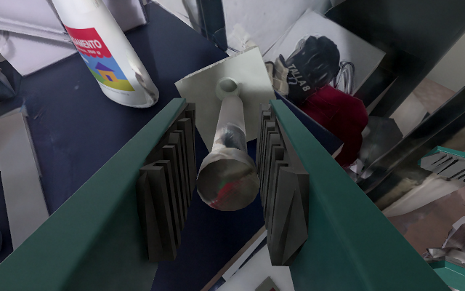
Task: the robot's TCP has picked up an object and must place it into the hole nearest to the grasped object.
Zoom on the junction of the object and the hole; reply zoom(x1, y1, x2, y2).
zoom(180, 60, 280, 160)
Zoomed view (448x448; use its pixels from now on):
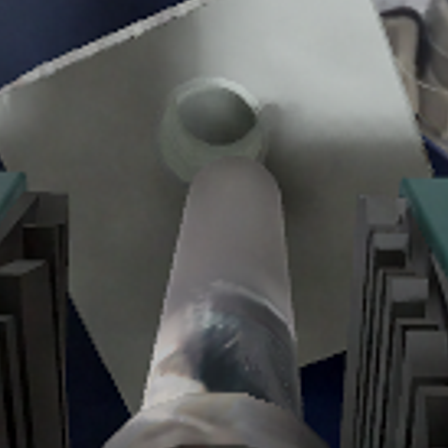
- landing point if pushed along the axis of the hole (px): (234, 198)
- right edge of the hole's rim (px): (261, 137)
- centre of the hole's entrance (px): (210, 137)
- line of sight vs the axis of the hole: 11 deg
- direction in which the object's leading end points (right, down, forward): [0.01, -0.43, 0.90]
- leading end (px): (234, 201)

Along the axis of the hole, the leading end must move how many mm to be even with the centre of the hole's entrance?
Can't tell exactly when looking along the axis: roughly 0 to 5 mm. A look from the side would settle it.
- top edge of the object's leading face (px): (234, 155)

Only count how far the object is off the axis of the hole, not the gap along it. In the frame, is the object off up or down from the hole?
down

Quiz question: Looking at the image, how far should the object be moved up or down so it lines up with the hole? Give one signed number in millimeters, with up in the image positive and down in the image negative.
+10.5 mm

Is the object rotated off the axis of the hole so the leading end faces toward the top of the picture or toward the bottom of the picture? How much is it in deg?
up, 1 deg
